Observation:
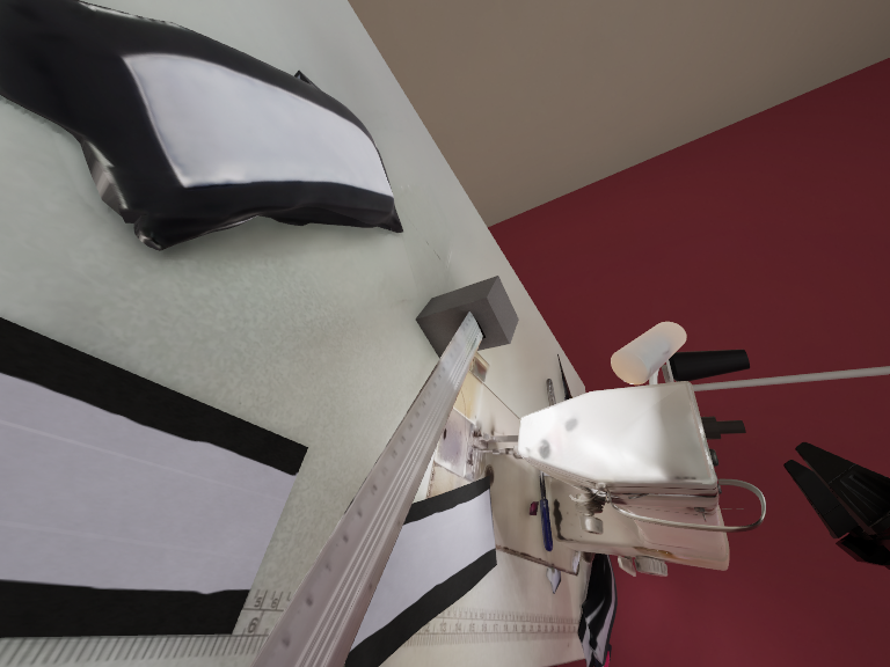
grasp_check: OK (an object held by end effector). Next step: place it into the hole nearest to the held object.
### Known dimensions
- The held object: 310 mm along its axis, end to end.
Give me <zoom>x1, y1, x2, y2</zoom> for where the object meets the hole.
<zoom>390, 270, 530, 410</zoom>
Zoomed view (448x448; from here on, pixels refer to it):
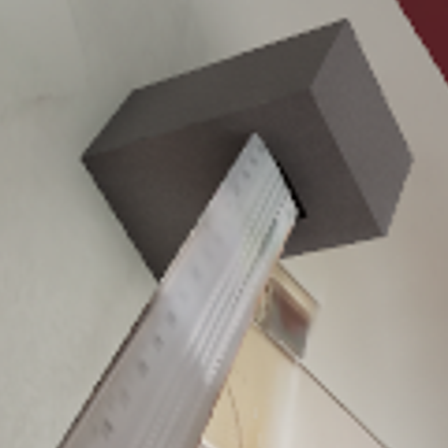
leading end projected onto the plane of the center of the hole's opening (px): (280, 167)
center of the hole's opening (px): (281, 177)
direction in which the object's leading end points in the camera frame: [0.28, -0.41, 0.87]
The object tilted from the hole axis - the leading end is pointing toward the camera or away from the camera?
away
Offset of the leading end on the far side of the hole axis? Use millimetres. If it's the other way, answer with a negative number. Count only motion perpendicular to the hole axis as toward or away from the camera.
-3.4
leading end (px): (276, 173)
